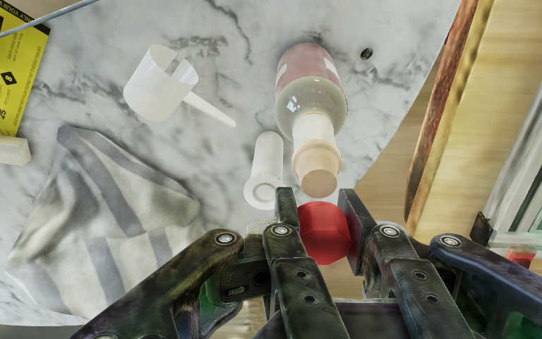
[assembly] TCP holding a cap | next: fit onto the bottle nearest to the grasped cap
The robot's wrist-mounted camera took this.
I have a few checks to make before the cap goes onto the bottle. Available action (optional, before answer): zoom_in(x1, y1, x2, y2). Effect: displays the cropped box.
zoom_in(240, 130, 360, 250)
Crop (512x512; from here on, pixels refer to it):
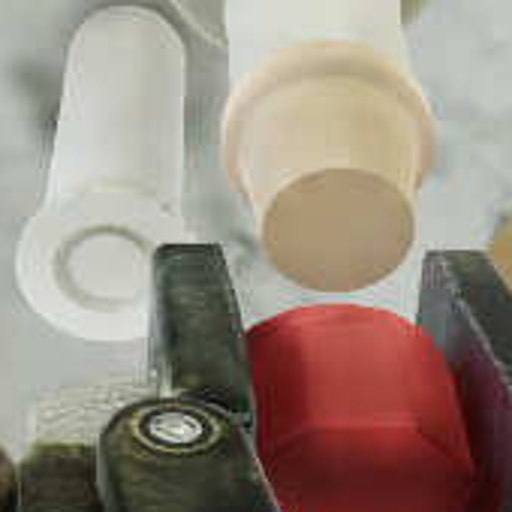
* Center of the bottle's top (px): (337, 232)
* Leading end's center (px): (326, 385)
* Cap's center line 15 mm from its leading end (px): (346, 507)
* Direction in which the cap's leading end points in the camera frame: [-0.03, -0.66, 0.75]
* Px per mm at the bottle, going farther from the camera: 7.2
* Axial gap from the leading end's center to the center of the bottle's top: 26.3 mm
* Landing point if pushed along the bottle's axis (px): (311, 235)
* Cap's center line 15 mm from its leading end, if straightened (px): (336, 491)
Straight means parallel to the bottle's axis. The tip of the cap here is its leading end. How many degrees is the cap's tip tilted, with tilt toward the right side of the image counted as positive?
-3°
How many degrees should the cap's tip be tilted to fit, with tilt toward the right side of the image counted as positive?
3°
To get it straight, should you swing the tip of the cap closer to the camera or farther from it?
farther
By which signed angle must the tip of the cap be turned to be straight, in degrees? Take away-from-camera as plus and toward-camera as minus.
+9°
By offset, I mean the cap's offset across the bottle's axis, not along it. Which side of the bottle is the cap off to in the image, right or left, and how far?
Left, 3.0 mm
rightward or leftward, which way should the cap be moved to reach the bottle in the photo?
rightward
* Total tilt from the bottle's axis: 9°
